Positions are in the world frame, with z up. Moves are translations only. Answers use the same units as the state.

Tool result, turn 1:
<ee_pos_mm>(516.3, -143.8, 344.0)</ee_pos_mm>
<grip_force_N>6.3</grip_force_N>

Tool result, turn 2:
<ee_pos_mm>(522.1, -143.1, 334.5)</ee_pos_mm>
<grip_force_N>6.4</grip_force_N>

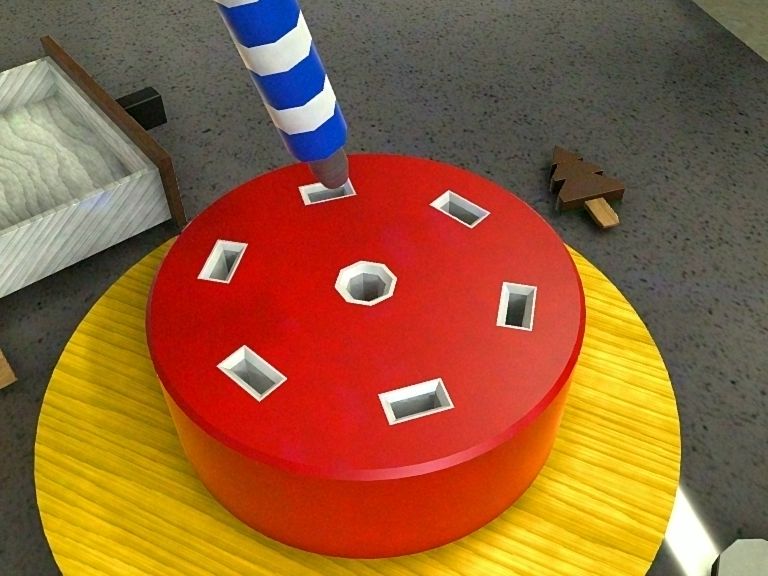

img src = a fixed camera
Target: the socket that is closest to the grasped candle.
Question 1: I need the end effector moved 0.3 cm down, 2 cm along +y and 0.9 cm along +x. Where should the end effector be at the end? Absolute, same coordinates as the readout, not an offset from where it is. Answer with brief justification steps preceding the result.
Now at (522.1, -143.1, 334.5)
Move by (9.0, 20.0, -3.0)
x: 522.1 + 9.0 = 531.1
y: -143.1 + 20.0 = -123.1
z: 334.5 - 3.0 = 331.5
=> (531.1, -123.1, 331.5)
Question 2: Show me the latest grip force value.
6.4 N
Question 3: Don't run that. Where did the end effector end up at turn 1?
(516.3, -143.8, 344.0)
